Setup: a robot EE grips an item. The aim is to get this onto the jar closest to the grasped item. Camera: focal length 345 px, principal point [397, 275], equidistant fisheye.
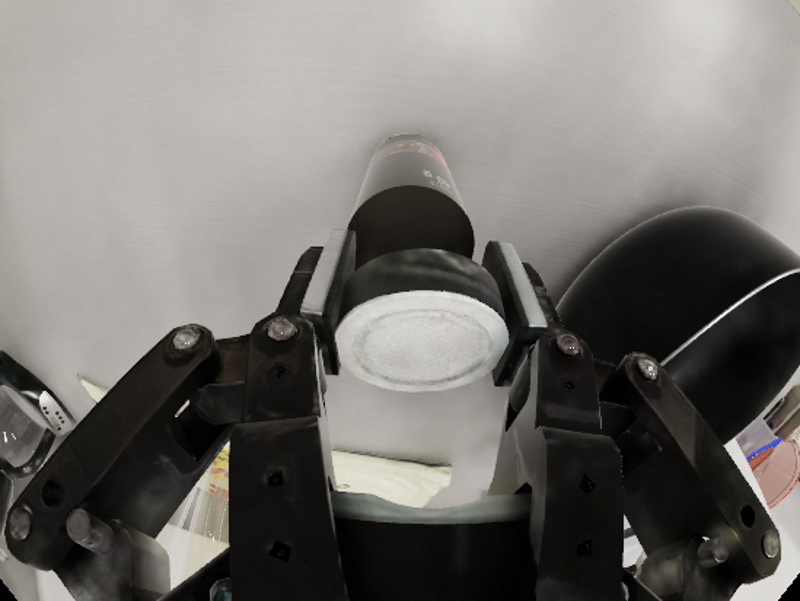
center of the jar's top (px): [410, 247]
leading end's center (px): [420, 310]
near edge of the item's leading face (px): [418, 248]
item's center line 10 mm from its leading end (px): [421, 343]
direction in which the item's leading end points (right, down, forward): [0.02, -0.71, 0.71]
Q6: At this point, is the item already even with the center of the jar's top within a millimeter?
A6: no
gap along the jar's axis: 26.3 mm
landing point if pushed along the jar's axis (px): [417, 257]
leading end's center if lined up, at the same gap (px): [411, 299]
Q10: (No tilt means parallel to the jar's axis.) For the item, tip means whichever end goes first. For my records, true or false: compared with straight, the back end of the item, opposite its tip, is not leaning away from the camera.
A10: False
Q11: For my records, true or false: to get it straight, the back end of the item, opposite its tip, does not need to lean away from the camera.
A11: True
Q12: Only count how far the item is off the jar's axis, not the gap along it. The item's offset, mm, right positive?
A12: 2.2 mm
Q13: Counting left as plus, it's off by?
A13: -2.2 mm
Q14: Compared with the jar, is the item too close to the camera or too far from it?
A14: Too far
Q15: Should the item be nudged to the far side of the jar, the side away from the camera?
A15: No
